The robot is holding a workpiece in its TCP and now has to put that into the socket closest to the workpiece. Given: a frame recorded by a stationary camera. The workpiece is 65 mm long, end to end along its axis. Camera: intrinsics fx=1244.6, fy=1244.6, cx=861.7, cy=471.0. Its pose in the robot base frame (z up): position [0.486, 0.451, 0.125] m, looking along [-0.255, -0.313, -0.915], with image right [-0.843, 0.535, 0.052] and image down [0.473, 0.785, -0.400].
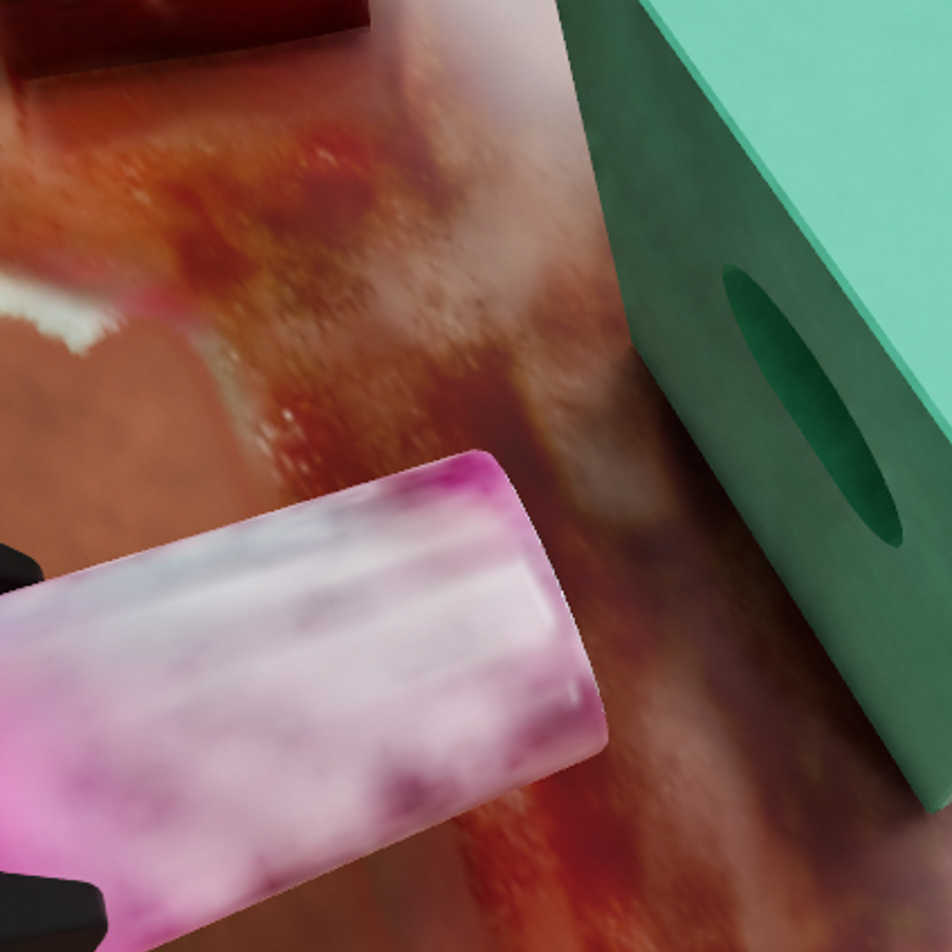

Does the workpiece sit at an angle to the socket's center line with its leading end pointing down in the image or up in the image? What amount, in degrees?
down, 8.6 deg
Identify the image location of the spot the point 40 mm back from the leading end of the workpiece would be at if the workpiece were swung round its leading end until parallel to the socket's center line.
[165, 797]
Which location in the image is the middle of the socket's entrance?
[809, 399]
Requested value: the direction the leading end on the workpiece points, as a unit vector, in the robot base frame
[-0.98, 0.08, -0.19]
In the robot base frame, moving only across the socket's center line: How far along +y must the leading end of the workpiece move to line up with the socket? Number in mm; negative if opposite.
-1
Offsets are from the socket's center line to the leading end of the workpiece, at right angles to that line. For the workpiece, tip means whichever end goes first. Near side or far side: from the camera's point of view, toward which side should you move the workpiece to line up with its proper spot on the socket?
Near side
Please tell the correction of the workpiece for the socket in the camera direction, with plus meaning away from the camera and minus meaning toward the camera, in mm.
-7 mm
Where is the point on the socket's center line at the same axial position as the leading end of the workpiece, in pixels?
[524, 552]
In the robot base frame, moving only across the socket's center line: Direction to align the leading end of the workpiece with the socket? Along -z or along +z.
+z
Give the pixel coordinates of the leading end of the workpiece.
[545, 589]
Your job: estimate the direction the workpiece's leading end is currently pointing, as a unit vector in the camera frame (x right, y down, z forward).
[0.86, -0.32, 0.40]
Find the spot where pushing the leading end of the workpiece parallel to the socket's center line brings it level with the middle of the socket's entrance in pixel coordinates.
[814, 441]
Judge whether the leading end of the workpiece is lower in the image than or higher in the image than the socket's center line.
lower
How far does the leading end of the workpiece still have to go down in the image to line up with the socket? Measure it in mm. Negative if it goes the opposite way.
-4
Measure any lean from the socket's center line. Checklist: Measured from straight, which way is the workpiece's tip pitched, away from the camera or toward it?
The tip is pitched 8.4° away from the camera.
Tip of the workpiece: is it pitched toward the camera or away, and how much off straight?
Away, 8.4°
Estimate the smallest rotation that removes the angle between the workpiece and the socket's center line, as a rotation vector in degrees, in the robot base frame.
[0, 11, 5]
